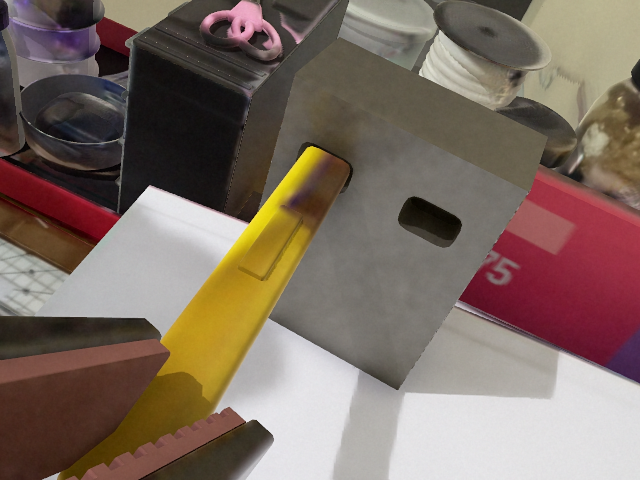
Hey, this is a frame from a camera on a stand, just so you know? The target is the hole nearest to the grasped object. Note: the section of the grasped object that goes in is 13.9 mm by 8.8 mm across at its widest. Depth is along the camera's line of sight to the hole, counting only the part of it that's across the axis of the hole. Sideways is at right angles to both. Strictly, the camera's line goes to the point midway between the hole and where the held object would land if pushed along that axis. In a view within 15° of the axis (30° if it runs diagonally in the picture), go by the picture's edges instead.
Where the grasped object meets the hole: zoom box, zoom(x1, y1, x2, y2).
zoom(210, 120, 440, 350)
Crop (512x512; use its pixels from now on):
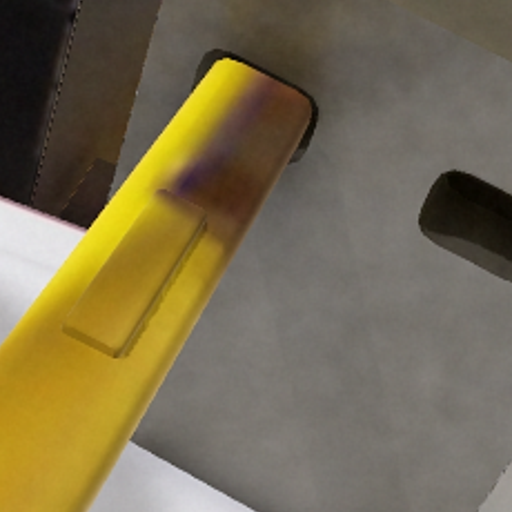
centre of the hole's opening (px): (252, 107)
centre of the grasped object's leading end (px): (260, 98)
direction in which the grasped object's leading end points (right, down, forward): [0.29, -0.52, 0.80]
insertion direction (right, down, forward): [0.41, -0.55, 0.73]
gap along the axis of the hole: 2.6 mm
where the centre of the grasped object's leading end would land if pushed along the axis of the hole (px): (268, 89)
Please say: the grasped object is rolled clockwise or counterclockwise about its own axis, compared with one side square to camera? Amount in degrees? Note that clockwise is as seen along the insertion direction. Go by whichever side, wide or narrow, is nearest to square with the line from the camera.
counterclockwise, 8.2 deg
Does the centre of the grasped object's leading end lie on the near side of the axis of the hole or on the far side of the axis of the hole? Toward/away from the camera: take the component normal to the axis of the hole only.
near side
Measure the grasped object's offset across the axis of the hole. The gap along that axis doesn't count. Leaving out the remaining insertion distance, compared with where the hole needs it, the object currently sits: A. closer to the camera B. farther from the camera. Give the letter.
A
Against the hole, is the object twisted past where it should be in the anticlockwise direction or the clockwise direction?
clockwise
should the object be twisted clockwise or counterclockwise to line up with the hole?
counterclockwise
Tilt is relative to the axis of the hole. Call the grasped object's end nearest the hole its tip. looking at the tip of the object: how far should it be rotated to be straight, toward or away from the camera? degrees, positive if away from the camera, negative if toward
-7.6°
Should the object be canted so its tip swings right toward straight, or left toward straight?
Right
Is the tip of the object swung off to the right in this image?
No.
